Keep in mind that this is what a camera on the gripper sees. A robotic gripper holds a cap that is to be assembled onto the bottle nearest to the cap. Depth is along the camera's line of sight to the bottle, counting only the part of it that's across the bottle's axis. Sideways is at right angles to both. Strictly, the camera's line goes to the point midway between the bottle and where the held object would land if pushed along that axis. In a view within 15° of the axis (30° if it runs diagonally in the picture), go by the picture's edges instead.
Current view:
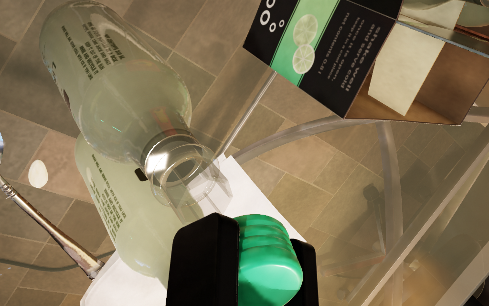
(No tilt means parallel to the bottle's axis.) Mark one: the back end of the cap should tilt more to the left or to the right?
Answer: right

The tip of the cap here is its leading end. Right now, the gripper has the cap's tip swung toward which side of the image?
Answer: Right

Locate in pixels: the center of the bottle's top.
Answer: (205, 202)

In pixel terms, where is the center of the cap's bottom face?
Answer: (243, 243)

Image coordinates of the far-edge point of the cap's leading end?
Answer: (259, 265)

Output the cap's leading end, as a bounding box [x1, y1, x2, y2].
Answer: [199, 211, 286, 272]

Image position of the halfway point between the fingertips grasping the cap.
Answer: (242, 239)

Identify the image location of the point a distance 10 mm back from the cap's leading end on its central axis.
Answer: (252, 271)

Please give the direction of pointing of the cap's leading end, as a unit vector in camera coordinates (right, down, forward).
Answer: [-0.23, -0.62, 0.75]

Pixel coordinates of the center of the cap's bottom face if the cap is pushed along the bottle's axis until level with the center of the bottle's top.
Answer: (209, 198)

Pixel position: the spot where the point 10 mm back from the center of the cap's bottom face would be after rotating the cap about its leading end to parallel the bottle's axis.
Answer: (261, 266)

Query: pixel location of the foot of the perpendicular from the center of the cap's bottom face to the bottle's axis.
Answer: (239, 247)
